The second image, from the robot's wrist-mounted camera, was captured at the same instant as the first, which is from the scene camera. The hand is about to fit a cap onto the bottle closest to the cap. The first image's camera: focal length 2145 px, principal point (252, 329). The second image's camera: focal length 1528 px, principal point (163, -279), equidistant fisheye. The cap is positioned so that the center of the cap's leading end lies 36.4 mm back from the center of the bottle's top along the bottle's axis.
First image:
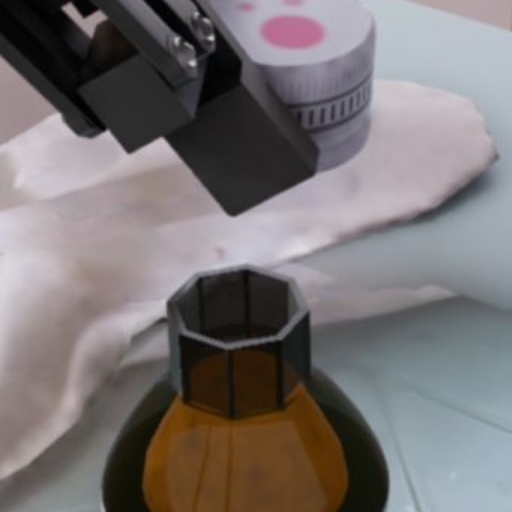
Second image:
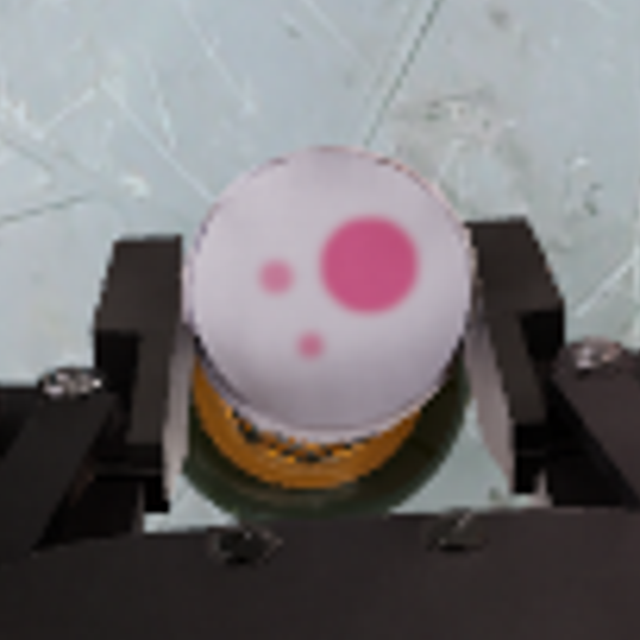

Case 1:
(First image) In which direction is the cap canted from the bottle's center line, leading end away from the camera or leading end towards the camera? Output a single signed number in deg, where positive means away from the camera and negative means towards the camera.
2
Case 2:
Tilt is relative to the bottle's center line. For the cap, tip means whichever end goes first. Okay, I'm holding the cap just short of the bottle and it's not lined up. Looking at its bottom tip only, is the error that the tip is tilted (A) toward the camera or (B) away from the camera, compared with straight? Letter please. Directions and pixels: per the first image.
B
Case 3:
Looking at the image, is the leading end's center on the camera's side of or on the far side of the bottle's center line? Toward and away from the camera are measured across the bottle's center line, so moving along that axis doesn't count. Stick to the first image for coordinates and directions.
Camera's side
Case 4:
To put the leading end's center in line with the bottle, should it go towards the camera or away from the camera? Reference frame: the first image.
Away
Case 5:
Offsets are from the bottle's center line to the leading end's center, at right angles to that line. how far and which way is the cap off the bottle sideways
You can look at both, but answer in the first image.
7 mm right
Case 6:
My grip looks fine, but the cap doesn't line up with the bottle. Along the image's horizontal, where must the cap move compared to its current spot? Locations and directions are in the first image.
To the left of it.
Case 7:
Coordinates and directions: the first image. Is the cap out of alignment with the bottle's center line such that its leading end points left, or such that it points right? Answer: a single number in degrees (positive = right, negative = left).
-4
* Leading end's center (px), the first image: (275, 123)
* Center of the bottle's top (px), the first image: (236, 305)
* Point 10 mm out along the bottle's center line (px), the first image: (234, 255)
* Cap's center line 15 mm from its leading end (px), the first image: (279, 38)
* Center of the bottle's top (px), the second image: (309, 376)
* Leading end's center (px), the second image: (325, 309)
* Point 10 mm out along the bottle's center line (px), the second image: (309, 377)
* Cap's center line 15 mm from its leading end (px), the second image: (330, 292)
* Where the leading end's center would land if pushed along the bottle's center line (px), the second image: (322, 319)
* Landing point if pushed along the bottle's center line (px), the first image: (280, 314)
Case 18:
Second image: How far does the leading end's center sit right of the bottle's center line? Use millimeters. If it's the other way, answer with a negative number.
2
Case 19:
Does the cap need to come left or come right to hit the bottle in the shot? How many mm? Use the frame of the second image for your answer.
Left, 2 mm
